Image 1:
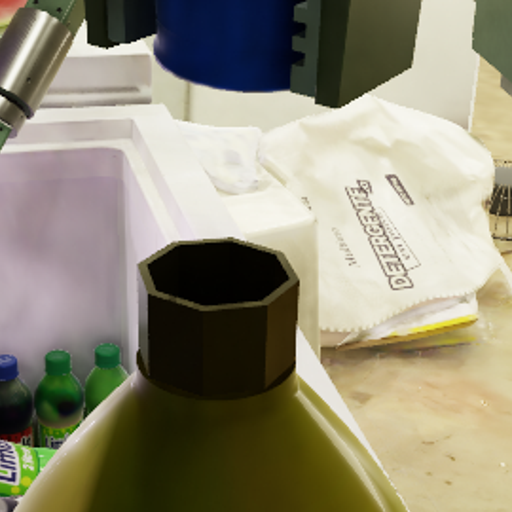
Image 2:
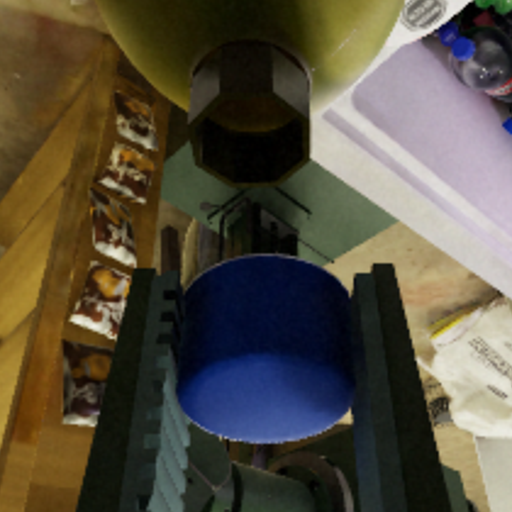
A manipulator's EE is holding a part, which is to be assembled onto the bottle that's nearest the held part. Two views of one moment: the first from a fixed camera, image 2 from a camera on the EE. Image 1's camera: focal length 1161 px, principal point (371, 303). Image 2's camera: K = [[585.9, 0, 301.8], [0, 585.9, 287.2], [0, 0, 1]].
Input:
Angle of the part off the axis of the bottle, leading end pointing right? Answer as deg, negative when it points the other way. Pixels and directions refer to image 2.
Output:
1
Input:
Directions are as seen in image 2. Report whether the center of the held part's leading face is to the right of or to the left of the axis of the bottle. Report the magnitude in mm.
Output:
right, 3 mm
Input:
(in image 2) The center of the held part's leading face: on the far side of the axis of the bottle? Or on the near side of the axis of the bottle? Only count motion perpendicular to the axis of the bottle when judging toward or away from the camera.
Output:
far side
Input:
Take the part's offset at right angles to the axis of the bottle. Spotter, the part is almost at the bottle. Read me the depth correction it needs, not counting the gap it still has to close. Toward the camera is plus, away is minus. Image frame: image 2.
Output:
+13 mm
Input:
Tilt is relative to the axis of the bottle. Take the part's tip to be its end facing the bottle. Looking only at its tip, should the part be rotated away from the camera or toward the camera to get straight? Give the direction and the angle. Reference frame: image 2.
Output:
Toward the camera, 6°
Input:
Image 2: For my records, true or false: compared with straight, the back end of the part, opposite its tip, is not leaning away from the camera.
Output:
True
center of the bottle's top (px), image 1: (219, 272)
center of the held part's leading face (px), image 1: (258, 49)
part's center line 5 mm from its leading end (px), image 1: (257, 17)
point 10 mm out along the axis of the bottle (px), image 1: (220, 213)
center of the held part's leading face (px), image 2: (267, 315)
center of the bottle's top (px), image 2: (250, 143)
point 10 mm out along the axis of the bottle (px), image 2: (250, 179)
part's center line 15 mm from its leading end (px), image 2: (266, 385)
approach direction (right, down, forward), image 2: [-0.05, -0.80, 0.59]
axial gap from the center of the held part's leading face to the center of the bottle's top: 32 mm
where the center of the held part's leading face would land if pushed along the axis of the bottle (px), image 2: (264, 192)
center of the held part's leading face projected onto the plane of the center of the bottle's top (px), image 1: (252, 238)
